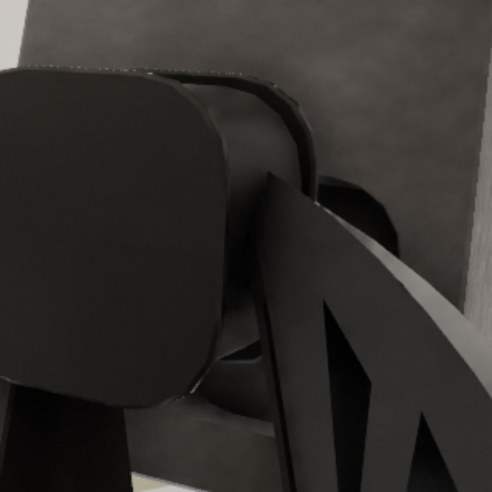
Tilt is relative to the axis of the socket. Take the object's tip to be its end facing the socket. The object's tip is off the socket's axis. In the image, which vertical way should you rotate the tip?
Down

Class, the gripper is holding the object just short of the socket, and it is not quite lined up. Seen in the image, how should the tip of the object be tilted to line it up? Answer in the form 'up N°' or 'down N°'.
down 11°

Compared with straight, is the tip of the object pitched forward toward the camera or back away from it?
The tip is pitched forward toward the camera.

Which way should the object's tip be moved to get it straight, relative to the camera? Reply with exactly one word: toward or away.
away

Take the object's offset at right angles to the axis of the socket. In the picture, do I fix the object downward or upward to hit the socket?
Fix it downward in the picture.

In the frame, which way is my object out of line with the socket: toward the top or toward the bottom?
top
